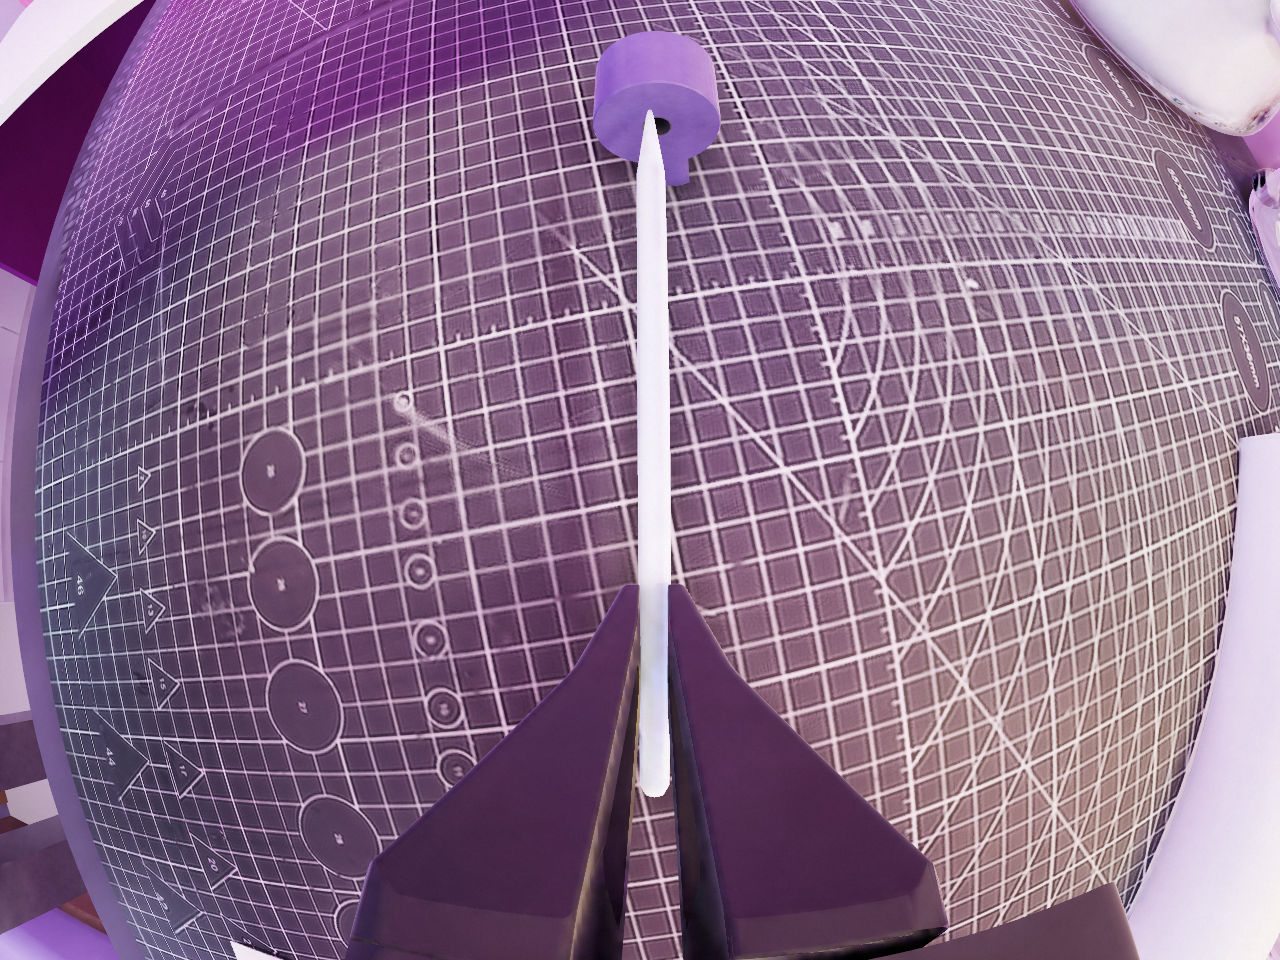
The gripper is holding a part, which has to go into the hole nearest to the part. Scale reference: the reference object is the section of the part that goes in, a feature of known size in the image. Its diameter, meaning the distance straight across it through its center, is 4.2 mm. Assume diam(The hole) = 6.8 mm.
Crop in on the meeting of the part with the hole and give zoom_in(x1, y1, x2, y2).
zoom_in(560, 20, 730, 190)
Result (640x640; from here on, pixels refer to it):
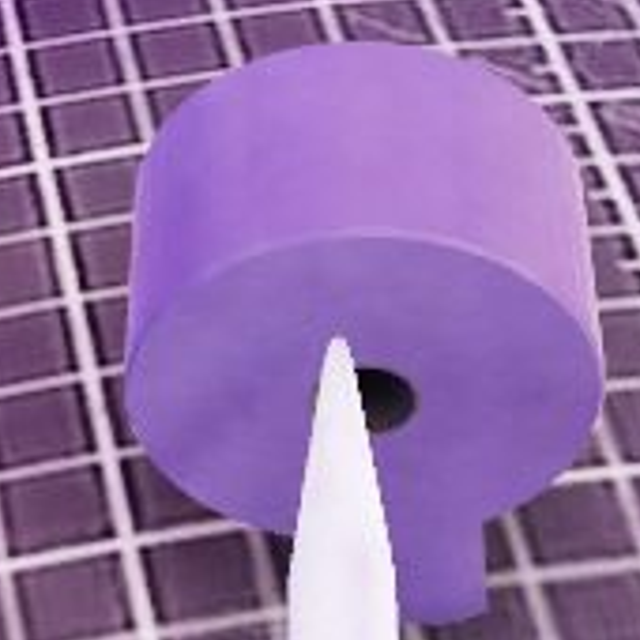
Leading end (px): [337, 341]
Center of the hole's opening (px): [365, 401]
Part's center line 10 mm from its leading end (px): [340, 465]
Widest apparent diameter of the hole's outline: 102 px
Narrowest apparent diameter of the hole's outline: 66 px
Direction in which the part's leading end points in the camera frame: [-0.01, -1.00, 0.01]
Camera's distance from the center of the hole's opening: 15.0 cm
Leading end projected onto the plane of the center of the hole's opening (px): [337, 310]
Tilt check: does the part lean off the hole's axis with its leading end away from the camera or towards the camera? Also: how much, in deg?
7° towards
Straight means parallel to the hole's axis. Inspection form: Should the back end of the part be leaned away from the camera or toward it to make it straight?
The back end should be leaned 7° toward the camera.
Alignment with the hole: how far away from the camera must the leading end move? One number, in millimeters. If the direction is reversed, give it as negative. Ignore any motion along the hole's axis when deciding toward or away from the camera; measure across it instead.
9.0
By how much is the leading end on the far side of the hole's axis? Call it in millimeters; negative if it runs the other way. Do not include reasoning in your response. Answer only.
-9.0
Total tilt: 7°
